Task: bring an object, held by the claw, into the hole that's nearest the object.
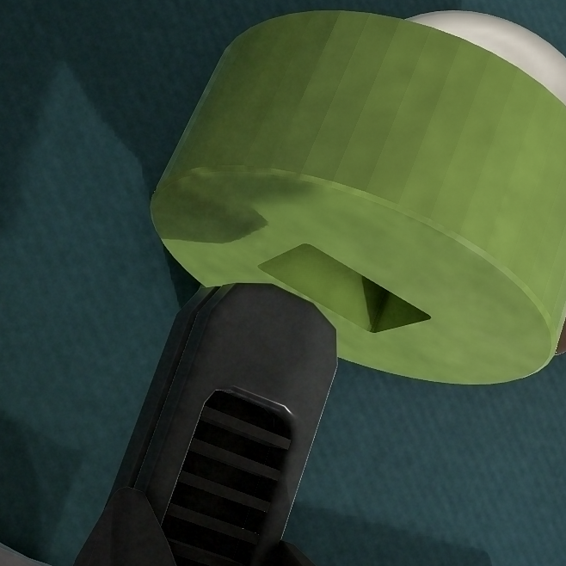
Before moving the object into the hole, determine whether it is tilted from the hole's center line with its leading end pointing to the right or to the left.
Left
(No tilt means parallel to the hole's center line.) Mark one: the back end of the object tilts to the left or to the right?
right
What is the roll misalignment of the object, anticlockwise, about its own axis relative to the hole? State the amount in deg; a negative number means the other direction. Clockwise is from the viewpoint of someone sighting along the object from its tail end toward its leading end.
-4.5
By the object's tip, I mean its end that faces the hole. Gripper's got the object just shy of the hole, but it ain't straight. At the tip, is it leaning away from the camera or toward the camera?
Toward
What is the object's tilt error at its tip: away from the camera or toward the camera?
The tip is off by 6.7° toward the camera.
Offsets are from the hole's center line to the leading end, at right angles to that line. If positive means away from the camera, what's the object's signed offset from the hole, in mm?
-23 mm
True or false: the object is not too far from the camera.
True
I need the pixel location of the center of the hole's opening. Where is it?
[341, 291]
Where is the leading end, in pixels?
[270, 295]
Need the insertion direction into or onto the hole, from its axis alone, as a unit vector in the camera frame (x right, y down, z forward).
[0.38, -0.86, 0.34]
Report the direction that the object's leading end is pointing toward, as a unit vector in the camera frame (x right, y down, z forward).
[0.33, -0.92, 0.23]
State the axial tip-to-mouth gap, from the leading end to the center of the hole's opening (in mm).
14 mm
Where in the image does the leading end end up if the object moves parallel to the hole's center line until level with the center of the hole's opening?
[304, 216]
